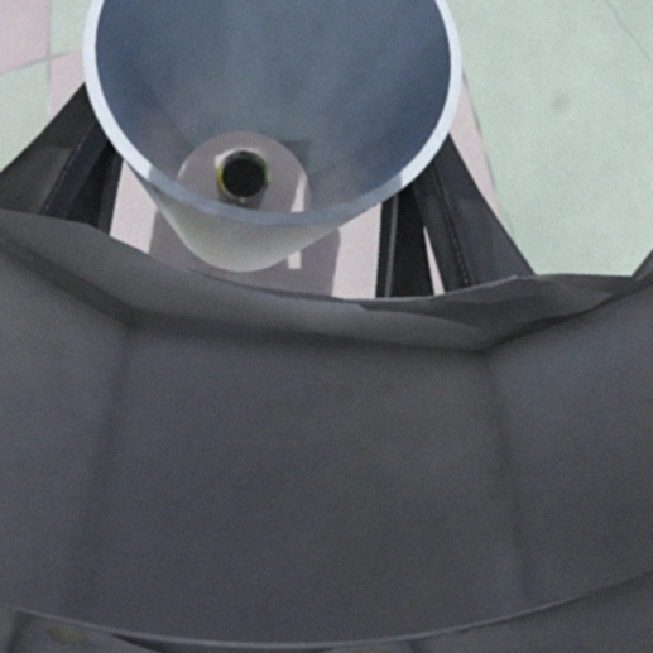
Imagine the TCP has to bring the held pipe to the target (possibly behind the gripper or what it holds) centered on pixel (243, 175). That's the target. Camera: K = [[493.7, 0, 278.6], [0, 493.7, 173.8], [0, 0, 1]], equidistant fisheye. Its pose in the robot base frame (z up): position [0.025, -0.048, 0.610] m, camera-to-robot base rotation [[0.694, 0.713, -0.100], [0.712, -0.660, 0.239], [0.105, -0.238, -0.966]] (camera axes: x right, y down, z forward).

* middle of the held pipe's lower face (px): (242, 197)
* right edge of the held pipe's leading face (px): (315, 199)
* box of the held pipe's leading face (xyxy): [168, 127, 314, 271]
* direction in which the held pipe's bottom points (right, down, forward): [-0.11, 0.24, 0.96]
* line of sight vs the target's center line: 14 degrees
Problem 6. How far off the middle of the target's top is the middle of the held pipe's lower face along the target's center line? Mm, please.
Can't tell exactly when looking along the axis: probably 0 to 17 mm. A side view would help.
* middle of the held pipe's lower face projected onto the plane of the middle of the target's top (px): (241, 201)
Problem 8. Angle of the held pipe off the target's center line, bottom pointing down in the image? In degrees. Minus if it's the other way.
0
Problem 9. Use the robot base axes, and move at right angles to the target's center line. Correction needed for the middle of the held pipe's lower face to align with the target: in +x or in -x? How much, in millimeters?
-x, 7.6 mm
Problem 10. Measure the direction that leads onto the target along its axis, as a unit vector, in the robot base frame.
[0.00, 0.00, -1.00]
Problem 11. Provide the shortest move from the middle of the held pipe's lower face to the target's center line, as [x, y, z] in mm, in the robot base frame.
[-7.6, 8.2, 0.0]
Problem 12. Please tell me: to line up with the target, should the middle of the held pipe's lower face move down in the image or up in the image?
up
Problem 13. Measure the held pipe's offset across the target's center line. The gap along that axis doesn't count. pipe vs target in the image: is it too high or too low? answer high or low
low
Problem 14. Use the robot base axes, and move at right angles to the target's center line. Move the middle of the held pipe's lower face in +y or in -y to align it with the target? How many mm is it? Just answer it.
+y, 8.2 mm
